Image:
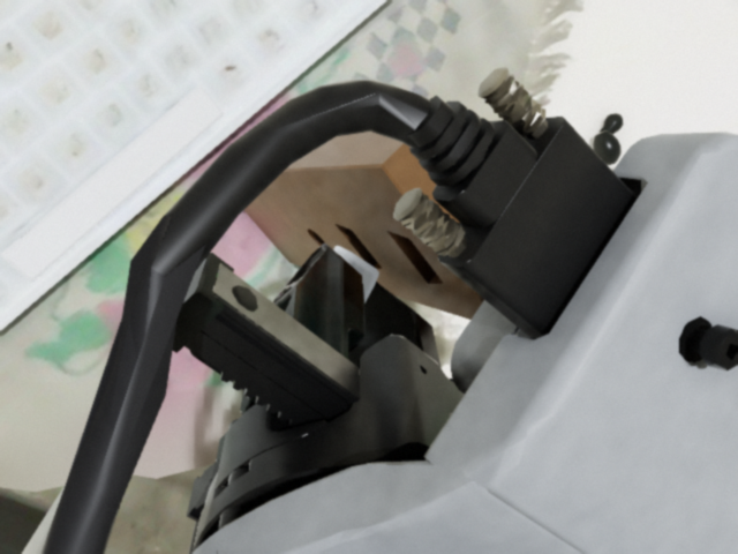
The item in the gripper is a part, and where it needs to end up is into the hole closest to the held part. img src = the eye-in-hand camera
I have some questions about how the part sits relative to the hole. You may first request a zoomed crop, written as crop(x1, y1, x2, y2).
crop(300, 170, 430, 300)
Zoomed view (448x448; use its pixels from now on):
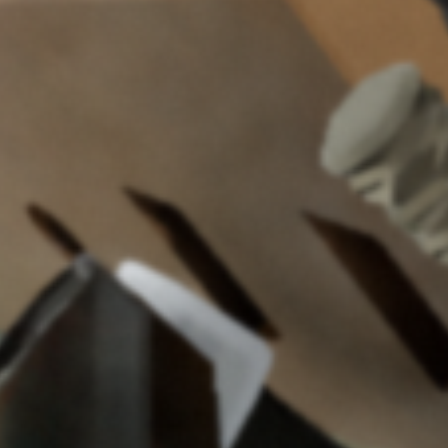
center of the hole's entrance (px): [207, 269]
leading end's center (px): [212, 301]
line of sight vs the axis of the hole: 75°
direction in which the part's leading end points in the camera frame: [0.41, -0.87, 0.26]
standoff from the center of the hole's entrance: 4.3 mm
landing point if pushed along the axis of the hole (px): [245, 267]
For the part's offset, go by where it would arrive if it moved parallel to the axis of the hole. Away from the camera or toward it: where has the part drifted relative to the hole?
Toward it
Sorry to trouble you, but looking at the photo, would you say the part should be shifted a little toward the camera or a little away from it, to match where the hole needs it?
away
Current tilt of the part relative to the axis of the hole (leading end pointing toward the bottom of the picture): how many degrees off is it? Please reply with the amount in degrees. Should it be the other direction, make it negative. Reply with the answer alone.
-19
